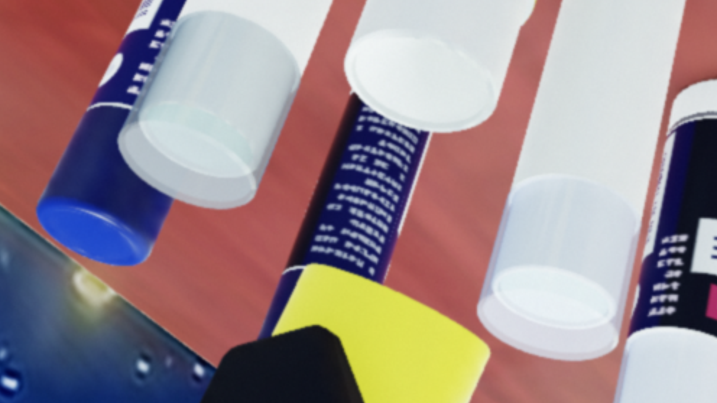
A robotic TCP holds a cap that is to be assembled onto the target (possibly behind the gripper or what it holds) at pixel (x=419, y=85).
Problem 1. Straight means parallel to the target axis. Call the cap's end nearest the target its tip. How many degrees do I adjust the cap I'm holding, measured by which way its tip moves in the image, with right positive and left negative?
-7.2°

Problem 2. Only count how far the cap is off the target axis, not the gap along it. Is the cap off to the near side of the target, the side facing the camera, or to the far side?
near

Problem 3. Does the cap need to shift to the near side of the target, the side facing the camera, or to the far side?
far

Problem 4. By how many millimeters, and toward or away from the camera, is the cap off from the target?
2.5 mm toward the camera.

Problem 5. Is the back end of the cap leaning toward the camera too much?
No

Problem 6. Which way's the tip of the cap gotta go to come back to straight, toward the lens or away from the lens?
Away

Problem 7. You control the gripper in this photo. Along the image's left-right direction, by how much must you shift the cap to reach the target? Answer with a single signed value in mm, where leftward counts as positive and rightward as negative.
+6.4 mm

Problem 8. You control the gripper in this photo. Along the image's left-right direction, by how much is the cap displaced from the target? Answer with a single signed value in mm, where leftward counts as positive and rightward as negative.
-6.4 mm
